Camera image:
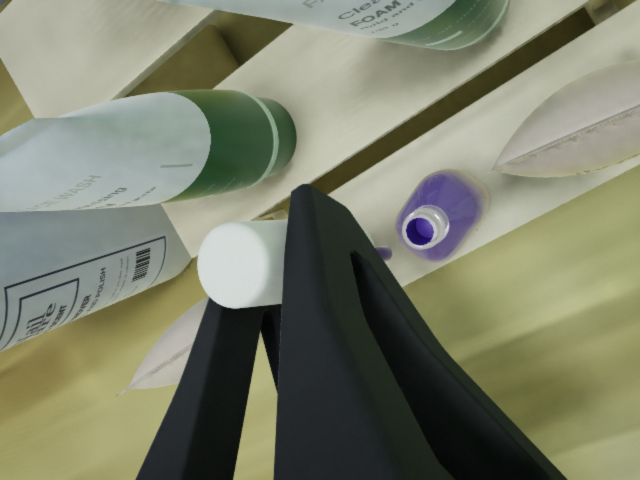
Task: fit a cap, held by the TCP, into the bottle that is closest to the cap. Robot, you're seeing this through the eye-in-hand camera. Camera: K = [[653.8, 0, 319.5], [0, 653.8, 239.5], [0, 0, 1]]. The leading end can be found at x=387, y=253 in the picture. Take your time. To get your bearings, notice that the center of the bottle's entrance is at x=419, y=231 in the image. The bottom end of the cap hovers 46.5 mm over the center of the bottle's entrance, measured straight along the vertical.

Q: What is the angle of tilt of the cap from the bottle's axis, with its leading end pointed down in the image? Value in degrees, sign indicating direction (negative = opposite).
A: 10.5
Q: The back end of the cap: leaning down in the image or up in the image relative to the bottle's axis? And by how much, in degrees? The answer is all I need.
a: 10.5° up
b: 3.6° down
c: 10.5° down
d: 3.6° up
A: a
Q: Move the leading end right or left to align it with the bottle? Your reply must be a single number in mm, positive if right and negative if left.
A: -3
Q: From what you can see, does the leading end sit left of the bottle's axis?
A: no
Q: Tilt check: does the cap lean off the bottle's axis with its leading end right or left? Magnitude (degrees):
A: 5.0° right
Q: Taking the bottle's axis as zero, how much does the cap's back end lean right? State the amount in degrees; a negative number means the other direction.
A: -5.0
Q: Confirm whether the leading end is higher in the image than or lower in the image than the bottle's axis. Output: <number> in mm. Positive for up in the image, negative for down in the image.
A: 3
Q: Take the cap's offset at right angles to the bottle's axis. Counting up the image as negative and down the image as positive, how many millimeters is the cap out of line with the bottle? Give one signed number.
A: -3 mm
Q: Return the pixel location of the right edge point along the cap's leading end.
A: x=394, y=254
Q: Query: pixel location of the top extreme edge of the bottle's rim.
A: x=420, y=217
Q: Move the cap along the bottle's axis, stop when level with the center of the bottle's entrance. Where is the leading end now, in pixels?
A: x=430, y=221
